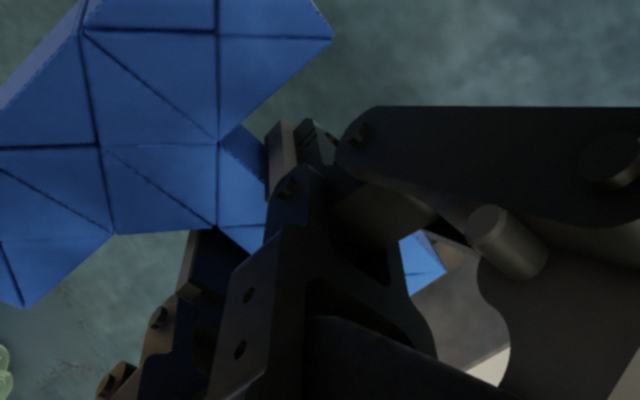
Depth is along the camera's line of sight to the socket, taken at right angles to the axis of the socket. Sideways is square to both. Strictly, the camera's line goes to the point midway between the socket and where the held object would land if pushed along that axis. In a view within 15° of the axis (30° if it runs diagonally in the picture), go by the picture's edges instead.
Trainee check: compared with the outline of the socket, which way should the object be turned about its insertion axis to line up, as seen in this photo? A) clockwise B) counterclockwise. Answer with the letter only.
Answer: A

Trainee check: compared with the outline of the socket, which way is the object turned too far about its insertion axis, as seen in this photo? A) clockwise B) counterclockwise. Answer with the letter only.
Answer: B

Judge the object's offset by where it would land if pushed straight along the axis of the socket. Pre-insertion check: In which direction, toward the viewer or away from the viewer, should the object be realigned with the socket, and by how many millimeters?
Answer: Away from the viewer, 21 mm

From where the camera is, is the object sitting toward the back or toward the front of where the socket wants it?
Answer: front

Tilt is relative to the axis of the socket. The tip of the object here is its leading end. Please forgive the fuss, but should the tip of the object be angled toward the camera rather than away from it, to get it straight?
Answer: Yes

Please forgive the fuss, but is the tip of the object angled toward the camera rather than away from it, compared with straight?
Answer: No

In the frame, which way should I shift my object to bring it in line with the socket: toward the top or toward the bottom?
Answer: top

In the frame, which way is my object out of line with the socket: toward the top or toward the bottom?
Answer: bottom
